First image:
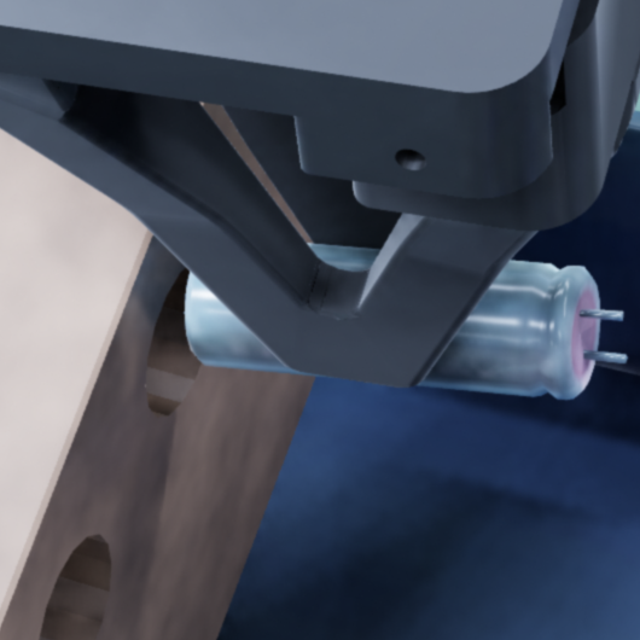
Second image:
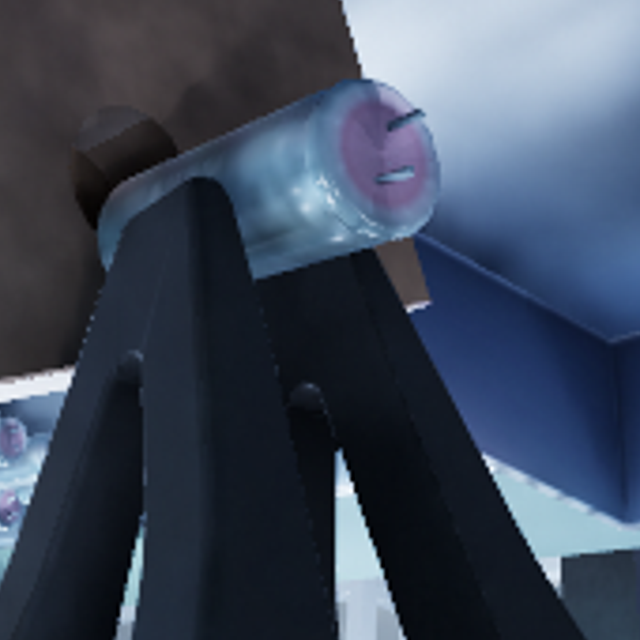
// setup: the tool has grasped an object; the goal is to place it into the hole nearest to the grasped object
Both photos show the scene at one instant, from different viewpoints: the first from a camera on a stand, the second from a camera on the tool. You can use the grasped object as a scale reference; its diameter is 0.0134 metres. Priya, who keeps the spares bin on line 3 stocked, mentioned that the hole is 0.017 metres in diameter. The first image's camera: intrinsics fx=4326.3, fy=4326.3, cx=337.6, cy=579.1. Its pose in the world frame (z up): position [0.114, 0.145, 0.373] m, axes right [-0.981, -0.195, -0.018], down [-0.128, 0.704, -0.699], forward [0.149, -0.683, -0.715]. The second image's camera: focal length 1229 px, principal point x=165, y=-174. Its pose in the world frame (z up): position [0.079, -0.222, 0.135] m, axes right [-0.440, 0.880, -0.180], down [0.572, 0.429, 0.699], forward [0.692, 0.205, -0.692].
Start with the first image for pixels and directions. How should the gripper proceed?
Swing the object's rear end 10 degrees toward the bottom of the picture, pivoting on its leading end. Move the object 4.6 mm toward the bottom of the picture and 6.7 mm further from the camera. Then push it straight in.
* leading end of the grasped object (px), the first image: x=205, y=299
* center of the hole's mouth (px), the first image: x=181, y=338
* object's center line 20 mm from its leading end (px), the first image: x=389, y=316
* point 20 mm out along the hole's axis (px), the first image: x=356, y=388
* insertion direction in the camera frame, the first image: [-0.92, -0.27, 0.29]
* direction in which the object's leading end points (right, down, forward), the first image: [-0.95, -0.10, 0.30]
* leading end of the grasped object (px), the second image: x=148, y=240
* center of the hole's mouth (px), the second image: x=132, y=179
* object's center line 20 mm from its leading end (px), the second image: x=249, y=203
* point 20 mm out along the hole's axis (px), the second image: x=247, y=124
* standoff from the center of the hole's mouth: 3.8 mm
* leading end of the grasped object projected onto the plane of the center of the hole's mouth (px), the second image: x=127, y=249
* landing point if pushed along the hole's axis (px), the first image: x=171, y=290
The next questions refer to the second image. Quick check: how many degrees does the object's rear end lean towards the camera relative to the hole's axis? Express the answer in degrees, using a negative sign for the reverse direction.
10
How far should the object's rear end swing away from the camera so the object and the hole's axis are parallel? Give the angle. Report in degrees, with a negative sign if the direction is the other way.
10
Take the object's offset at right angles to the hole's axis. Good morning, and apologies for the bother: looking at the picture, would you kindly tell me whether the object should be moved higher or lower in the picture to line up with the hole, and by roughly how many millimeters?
Higher, by 6.8 mm
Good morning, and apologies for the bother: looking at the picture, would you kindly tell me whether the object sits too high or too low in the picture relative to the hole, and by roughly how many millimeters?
Too low, by 6.8 mm
